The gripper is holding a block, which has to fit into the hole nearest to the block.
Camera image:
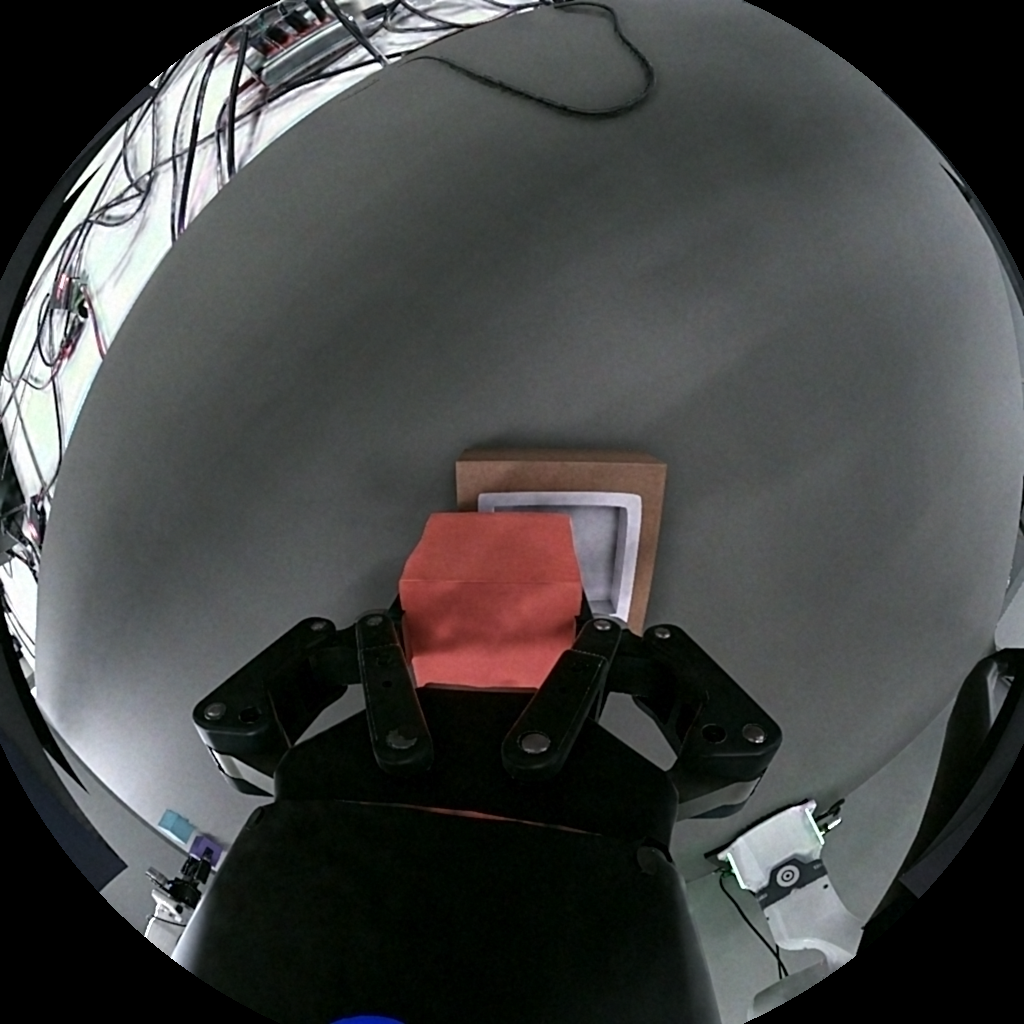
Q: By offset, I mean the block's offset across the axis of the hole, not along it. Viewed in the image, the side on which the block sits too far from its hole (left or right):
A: Left
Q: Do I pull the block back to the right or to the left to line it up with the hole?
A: right
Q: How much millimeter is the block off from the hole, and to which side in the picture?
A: 28 mm to the left
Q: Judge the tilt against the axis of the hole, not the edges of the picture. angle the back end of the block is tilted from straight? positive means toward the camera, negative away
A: -2°
